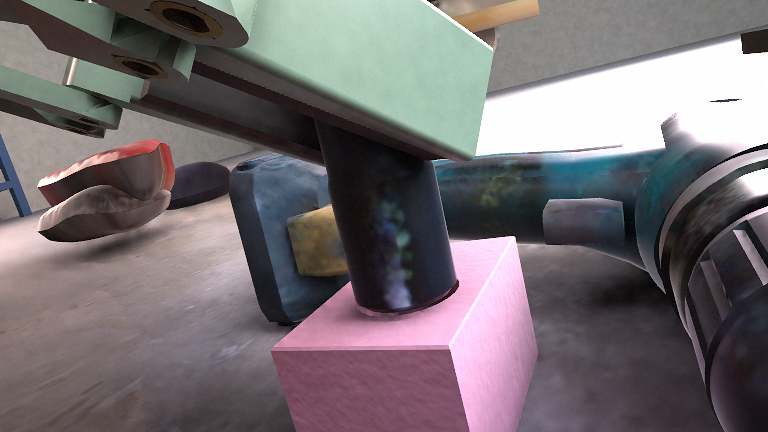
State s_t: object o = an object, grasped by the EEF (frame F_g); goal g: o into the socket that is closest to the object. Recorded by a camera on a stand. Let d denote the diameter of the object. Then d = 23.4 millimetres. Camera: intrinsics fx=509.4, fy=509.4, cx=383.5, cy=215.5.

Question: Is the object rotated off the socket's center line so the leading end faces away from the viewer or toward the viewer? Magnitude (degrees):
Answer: 0°

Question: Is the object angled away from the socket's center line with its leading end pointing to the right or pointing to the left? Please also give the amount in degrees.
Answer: left, 1°

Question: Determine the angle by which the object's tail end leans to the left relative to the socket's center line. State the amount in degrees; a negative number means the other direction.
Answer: -1

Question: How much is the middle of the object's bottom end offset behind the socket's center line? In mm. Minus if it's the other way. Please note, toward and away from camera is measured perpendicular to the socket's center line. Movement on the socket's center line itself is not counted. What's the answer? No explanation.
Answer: -3.5

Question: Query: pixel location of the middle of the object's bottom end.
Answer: [406, 293]

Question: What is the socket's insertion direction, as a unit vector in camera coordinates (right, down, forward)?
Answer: [0.24, 0.95, 0.20]

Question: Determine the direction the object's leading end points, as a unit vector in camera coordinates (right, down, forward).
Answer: [0.22, 0.96, 0.19]

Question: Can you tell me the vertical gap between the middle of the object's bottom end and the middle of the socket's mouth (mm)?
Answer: 1.2 mm

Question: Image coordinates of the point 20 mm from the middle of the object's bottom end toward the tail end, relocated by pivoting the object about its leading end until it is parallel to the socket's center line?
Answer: [385, 209]

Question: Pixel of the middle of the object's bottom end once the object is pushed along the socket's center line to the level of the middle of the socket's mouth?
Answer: [408, 298]
